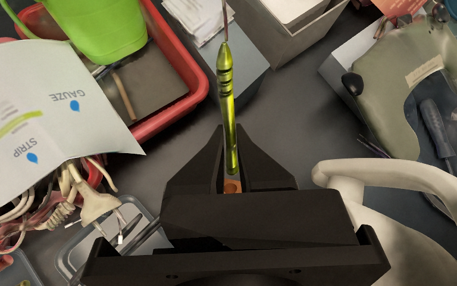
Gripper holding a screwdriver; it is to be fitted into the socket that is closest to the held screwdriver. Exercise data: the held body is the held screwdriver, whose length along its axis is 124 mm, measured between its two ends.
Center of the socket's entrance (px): (230, 188)
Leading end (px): (232, 170)
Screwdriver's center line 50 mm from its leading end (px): (227, 120)
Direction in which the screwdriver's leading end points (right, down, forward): [0.06, 0.73, 0.68]
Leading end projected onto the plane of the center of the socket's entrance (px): (233, 189)
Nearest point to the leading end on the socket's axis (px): (228, 169)

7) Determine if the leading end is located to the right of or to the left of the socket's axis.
Right

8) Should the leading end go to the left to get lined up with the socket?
Yes

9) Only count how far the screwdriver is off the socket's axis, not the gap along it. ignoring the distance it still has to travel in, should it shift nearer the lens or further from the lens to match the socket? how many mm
further from the lens, 1.7 mm

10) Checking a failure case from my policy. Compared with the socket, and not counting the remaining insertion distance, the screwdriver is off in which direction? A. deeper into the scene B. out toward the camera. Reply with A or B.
B

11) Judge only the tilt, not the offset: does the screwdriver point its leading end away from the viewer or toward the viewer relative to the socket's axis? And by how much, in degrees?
Away, 6 degrees

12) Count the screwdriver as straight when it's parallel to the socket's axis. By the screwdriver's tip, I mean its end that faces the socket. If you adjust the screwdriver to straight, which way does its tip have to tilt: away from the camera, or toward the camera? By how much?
Toward the camera, 6 degrees
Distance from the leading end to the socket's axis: 3.3 mm
